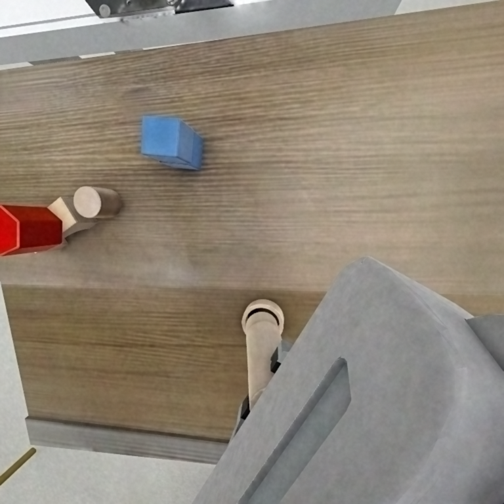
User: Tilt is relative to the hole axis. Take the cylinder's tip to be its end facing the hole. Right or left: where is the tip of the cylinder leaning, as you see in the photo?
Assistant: left

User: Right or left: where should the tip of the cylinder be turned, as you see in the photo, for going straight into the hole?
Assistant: right

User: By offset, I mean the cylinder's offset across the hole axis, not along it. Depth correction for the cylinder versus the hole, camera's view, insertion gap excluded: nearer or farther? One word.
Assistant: farther

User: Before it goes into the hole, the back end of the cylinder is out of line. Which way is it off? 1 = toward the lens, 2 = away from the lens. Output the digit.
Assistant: 2

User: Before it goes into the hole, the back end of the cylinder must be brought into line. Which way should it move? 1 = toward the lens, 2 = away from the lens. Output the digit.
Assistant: 1
